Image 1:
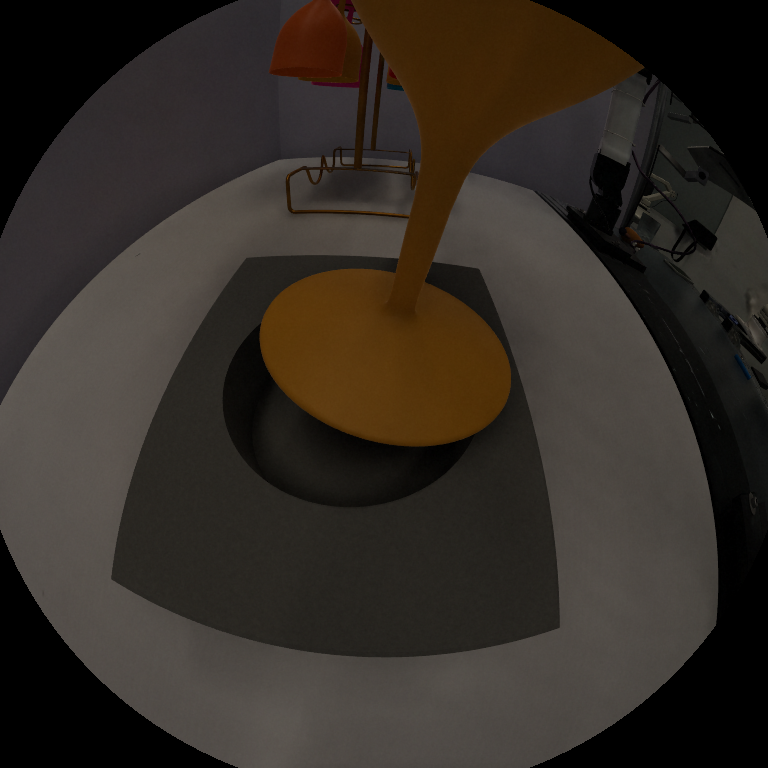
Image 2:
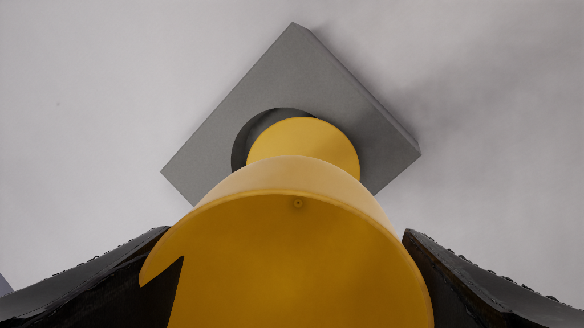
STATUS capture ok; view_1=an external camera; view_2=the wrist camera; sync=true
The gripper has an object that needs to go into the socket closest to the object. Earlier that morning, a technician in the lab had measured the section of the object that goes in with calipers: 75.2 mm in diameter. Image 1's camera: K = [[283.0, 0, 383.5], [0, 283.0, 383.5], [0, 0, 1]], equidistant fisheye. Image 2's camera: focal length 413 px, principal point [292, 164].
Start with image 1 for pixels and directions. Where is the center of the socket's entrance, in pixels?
[351, 369]
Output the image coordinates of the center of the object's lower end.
[393, 332]
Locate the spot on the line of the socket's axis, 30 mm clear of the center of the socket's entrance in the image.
[349, 284]
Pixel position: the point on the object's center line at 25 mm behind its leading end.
[417, 254]
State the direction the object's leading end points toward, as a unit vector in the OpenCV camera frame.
[-0.21, 0.66, 0.72]
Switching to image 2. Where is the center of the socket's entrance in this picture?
[285, 165]
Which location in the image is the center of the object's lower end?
[302, 173]
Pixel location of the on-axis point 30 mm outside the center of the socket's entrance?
[272, 176]
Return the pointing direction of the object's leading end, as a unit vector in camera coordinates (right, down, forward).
[0.06, -0.24, 0.97]
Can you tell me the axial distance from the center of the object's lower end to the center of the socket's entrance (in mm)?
8.6
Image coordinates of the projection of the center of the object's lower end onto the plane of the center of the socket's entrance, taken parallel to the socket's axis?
[305, 170]
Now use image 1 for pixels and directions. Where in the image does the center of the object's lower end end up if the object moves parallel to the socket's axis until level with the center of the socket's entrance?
[390, 352]
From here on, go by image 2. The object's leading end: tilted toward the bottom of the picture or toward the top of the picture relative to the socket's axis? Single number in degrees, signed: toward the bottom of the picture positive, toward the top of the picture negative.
-1
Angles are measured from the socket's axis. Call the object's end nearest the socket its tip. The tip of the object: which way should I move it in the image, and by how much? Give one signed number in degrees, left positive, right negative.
-10°
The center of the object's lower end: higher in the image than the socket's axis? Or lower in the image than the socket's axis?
lower
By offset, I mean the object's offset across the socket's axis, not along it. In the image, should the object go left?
Yes
